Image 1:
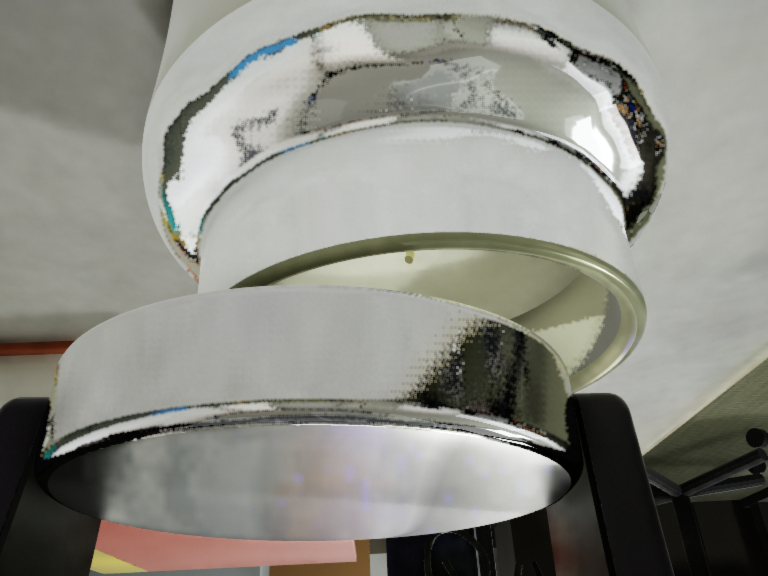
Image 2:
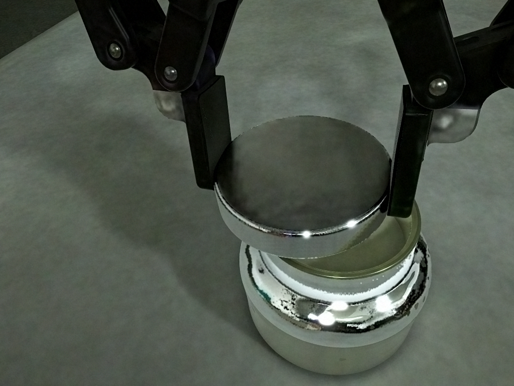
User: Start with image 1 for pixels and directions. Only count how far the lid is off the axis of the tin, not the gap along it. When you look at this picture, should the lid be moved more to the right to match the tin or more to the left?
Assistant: right
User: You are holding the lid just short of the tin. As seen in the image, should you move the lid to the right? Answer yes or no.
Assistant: Yes
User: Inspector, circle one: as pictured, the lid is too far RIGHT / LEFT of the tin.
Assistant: Left
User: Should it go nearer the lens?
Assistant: No
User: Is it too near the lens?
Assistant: Yes
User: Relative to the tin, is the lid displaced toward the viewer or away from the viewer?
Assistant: Toward the viewer
